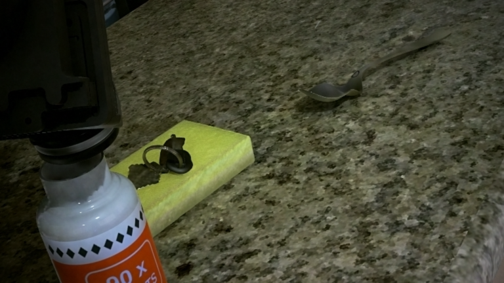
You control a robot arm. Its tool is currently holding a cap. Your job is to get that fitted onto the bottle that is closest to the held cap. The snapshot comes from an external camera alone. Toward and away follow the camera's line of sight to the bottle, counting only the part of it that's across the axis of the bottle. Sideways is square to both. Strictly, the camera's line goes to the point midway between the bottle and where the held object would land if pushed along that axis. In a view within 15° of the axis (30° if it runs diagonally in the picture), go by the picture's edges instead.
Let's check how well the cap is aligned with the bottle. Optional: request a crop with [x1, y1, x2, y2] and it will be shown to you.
[0, 70, 170, 240]
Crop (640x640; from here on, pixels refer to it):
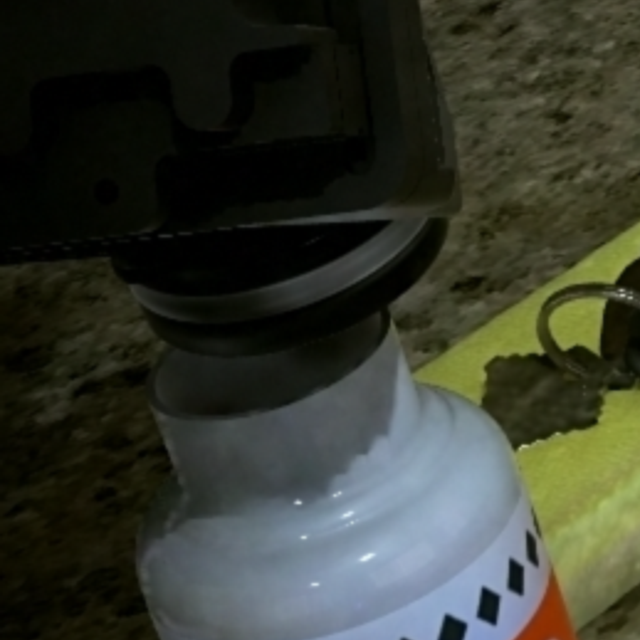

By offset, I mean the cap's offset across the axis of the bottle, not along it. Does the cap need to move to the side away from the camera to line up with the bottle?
No

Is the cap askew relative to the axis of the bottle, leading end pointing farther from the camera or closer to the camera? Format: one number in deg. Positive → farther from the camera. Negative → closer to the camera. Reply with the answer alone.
6

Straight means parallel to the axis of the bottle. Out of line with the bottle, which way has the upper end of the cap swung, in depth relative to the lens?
Toward the lens

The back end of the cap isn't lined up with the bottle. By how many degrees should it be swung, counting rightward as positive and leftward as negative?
+2°

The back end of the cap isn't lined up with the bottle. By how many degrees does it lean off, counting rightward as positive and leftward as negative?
-2°

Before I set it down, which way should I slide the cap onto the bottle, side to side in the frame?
Left

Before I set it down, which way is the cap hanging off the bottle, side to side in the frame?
Right

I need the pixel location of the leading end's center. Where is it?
[297, 261]

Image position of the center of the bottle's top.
[268, 351]

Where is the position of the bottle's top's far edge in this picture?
[251, 301]

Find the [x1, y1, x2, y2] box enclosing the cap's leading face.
[144, 171, 451, 360]

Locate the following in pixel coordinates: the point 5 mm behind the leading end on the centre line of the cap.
[285, 230]

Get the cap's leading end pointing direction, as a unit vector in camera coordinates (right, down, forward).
[0.20, 0.80, 0.56]

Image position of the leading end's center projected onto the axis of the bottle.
[251, 306]

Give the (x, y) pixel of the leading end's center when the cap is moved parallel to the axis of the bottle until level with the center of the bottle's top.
[314, 306]

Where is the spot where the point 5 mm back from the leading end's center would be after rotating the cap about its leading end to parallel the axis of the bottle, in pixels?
[285, 228]
